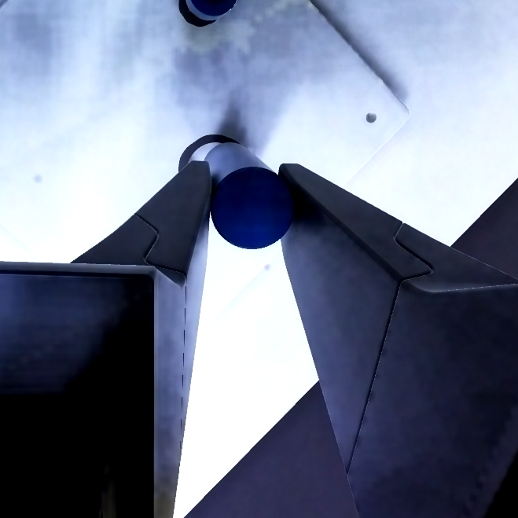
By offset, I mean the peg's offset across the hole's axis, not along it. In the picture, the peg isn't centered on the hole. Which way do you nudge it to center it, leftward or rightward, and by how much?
Leftward, 3.3 mm

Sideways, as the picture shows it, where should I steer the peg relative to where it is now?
Further left

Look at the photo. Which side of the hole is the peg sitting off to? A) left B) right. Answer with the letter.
B

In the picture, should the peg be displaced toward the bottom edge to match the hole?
Yes

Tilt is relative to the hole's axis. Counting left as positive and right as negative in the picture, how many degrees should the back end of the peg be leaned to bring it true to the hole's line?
-7°

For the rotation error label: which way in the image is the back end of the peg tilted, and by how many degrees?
Left, 7°
